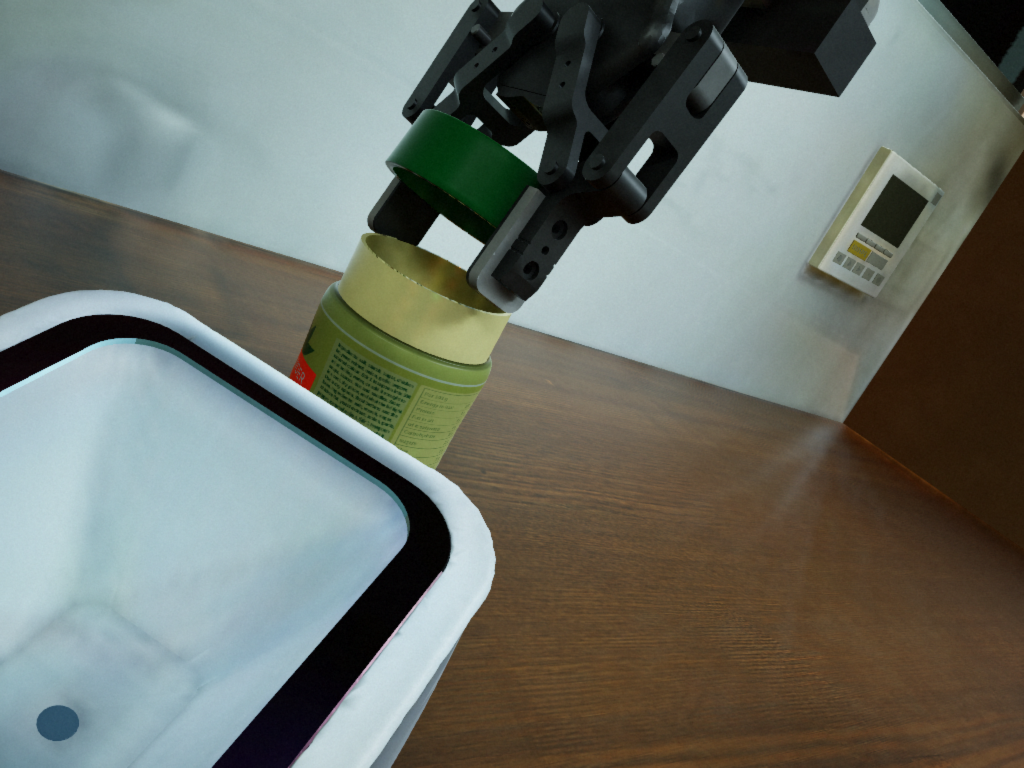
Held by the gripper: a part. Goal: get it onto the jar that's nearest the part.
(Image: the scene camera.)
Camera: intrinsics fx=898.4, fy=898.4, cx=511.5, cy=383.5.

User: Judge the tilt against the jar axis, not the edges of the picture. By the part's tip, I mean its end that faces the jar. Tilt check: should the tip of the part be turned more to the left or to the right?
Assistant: right
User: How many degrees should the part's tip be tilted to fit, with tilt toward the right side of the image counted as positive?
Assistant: 8°
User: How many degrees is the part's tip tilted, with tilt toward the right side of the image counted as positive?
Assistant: -8°
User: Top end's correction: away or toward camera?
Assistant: toward
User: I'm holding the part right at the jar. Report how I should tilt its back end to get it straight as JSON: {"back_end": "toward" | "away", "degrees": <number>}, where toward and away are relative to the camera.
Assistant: {"back_end": "toward", "degrees": 15}
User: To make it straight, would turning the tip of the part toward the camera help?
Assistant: No
